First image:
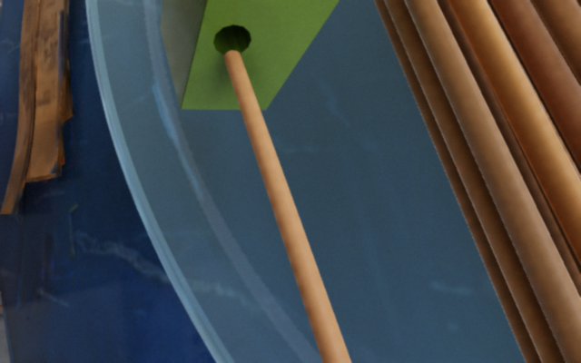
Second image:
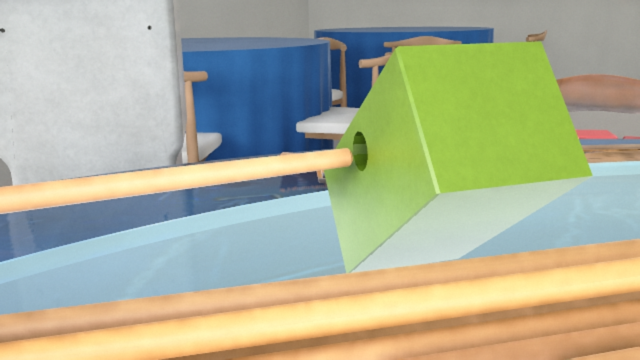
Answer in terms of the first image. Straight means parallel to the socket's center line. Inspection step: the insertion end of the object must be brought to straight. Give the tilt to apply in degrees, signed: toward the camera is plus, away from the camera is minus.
-1.6°

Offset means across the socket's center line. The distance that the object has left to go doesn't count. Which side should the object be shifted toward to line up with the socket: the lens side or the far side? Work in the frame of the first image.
the lens side

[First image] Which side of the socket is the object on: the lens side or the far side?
the far side

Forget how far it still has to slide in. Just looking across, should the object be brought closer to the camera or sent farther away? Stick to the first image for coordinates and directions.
closer

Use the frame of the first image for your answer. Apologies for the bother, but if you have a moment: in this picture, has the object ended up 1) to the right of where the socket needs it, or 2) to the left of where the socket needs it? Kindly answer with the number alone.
2

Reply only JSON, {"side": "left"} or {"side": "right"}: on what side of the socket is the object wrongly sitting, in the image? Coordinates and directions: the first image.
{"side": "left"}
